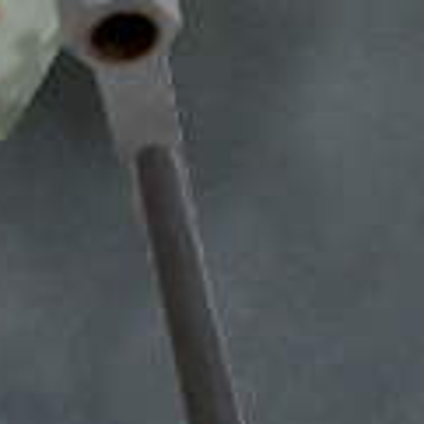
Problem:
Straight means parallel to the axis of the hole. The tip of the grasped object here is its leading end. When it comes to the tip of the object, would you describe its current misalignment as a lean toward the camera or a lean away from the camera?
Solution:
Away

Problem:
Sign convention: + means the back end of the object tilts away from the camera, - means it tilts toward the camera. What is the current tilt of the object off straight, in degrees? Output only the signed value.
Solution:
-12.7

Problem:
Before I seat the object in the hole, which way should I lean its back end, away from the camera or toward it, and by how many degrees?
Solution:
Away from the camera, by 12.7 degrees.
